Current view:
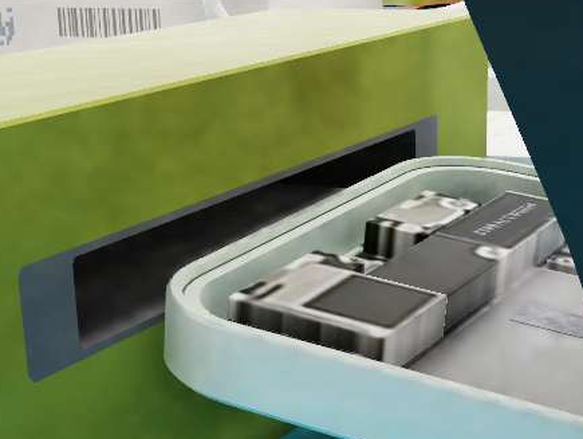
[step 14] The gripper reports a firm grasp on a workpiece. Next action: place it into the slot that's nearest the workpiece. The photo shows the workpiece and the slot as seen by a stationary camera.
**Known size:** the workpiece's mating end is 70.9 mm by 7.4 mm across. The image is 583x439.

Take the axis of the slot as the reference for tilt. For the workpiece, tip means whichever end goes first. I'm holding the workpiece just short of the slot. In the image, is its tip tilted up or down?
Up
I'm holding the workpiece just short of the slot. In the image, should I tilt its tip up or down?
Down
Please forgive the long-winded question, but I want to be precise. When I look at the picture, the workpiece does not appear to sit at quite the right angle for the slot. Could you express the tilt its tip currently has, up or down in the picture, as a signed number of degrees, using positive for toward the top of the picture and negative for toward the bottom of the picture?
+6.8°
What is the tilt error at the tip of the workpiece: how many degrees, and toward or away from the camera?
2.6° toward the camera
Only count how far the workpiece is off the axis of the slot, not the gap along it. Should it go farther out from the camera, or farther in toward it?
Farther in toward the camera, 1.5 mm.
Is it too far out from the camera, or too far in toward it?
Too far out from the camera, 1.5 mm.
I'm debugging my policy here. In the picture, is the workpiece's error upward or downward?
Downward
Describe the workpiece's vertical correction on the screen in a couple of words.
Move it up
